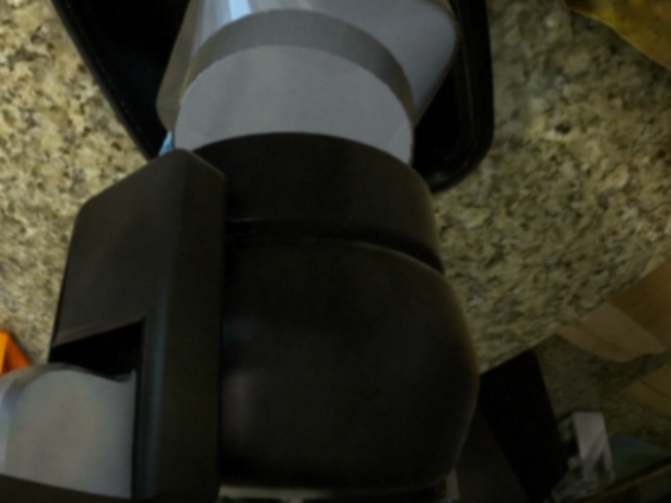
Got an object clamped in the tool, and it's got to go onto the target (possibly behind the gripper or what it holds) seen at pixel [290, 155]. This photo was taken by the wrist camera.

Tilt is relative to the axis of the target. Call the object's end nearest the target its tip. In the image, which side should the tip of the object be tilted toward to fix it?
Right

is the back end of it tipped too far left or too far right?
right

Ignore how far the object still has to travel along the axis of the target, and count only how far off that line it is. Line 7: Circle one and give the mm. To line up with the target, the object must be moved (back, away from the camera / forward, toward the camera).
Forward, toward the camera, 6.0 mm

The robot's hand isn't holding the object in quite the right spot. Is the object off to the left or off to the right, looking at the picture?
It's off to the right.

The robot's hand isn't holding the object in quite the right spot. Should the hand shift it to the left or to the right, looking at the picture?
It should shift it to the left.

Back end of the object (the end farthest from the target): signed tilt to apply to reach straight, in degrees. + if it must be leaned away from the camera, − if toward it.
-13°

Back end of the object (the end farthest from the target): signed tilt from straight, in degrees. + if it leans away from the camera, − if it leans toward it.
13°
